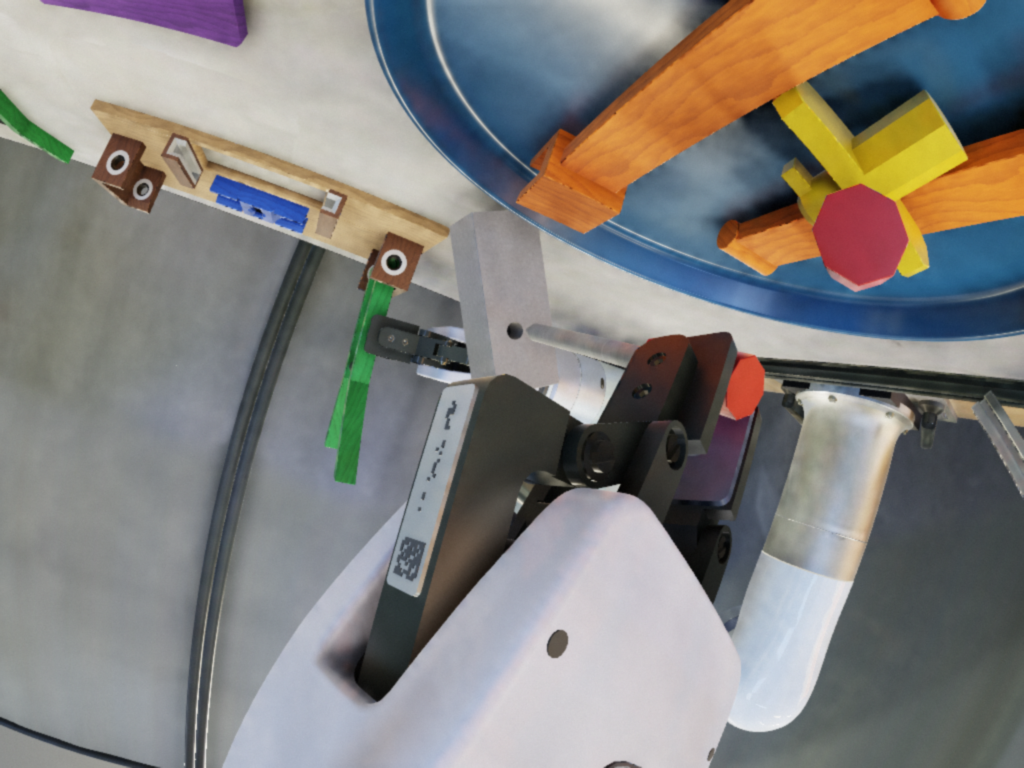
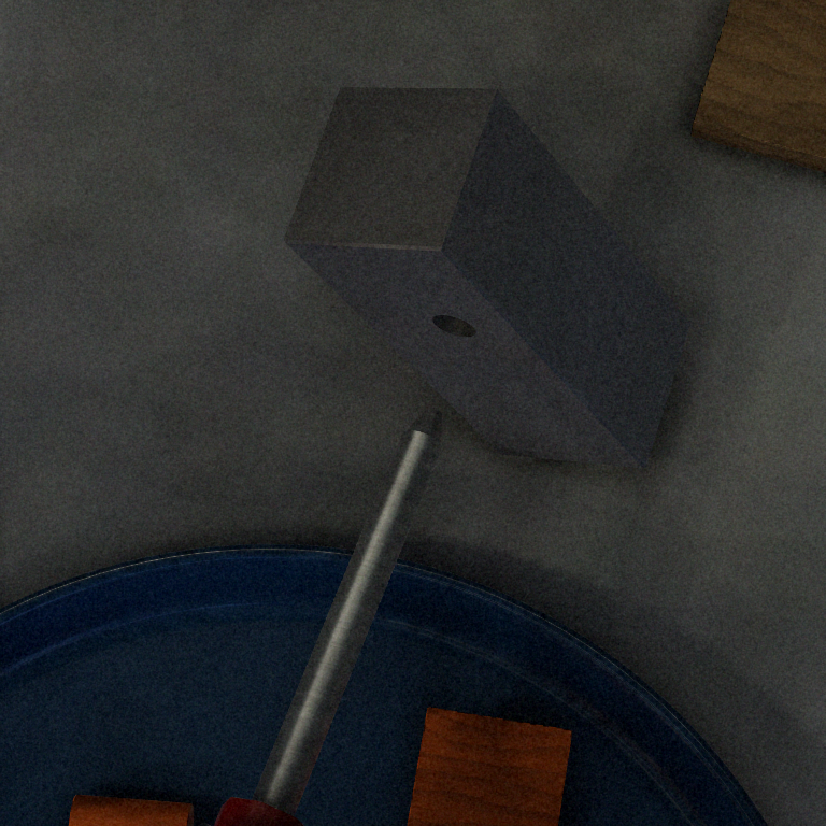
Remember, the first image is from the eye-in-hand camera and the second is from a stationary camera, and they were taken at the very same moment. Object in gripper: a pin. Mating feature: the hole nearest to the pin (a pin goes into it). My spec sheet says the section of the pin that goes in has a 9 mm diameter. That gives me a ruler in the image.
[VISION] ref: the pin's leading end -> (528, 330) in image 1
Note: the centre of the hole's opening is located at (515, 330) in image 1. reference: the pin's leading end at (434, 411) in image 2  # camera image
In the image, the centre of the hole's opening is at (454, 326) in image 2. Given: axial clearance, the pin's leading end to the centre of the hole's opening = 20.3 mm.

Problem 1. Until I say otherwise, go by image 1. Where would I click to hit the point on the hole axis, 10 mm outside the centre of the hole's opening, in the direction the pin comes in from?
(523, 330)

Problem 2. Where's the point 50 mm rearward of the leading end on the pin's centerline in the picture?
(582, 343)

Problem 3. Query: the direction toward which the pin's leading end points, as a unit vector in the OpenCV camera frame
[-0.43, -0.21, 0.88]

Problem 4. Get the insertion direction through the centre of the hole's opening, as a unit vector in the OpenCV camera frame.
[-0.43, -0.09, 0.90]

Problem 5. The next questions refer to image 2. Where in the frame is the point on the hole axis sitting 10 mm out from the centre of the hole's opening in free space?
(440, 367)

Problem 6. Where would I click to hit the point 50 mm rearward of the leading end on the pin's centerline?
(351, 614)

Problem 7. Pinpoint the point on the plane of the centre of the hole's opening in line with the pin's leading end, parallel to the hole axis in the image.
(463, 327)

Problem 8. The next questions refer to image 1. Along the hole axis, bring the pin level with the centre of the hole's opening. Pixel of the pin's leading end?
(511, 330)

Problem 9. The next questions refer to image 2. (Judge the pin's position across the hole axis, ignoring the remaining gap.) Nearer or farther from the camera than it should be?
nearer

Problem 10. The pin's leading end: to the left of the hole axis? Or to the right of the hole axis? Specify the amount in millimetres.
right, 1.9 mm

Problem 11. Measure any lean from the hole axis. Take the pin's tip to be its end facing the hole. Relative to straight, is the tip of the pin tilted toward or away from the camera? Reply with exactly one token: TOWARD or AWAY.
AWAY

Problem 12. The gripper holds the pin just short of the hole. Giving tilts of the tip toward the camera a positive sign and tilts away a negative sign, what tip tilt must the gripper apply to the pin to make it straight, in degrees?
+6°

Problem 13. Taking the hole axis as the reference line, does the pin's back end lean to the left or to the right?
left
